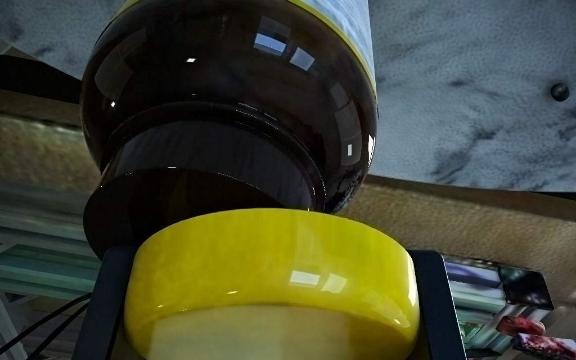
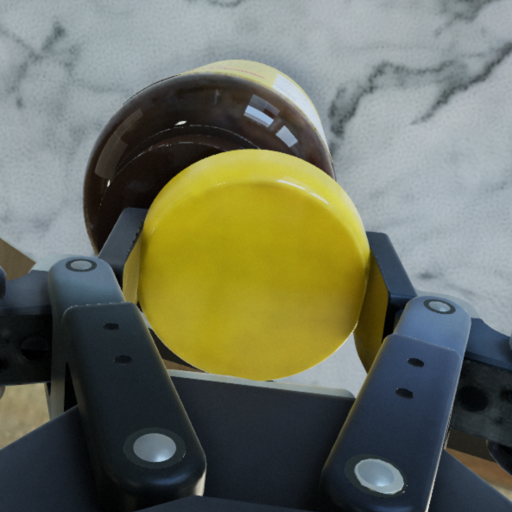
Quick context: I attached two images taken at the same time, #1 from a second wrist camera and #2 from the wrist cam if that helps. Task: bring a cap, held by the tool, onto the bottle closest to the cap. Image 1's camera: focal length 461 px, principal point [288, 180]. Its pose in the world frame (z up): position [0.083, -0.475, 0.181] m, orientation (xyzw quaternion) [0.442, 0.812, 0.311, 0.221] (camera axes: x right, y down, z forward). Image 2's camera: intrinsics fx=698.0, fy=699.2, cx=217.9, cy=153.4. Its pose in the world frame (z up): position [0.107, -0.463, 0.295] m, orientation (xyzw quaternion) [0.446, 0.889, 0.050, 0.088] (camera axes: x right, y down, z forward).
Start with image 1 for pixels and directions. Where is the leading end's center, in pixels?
[274, 280]
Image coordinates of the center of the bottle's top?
[197, 251]
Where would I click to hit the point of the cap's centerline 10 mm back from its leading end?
[272, 328]
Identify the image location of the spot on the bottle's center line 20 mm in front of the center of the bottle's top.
[173, 338]
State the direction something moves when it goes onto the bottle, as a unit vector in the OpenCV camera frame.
[0.09, -0.70, 0.71]
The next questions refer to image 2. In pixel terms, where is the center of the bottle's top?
[188, 237]
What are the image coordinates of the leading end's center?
[252, 256]
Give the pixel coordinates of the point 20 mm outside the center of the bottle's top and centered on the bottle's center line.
[174, 262]
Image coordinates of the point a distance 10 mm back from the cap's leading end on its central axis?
[251, 276]
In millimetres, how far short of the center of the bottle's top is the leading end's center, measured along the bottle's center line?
5.1 mm
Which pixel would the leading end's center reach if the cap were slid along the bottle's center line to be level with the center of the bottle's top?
[253, 249]
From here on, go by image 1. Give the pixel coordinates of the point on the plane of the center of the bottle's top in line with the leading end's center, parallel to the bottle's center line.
[277, 259]
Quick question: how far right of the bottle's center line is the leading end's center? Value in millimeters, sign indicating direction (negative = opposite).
17.0
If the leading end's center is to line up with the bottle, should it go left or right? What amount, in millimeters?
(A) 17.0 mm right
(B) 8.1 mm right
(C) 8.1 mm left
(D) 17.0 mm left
D
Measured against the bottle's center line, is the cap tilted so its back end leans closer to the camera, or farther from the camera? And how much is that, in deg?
9° farther
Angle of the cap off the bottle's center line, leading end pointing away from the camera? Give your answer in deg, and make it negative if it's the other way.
-9
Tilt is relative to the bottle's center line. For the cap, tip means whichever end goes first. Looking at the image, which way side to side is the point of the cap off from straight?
Left
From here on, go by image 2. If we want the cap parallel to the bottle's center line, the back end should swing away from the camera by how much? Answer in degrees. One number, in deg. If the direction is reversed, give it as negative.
-8
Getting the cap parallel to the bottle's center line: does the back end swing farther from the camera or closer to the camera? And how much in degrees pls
8° closer
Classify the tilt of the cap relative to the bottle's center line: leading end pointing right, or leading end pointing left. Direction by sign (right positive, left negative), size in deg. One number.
-6
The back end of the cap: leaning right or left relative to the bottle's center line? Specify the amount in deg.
6° right
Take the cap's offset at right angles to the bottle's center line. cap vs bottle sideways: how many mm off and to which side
16.8 mm, right
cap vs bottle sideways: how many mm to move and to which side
16.8 mm, left
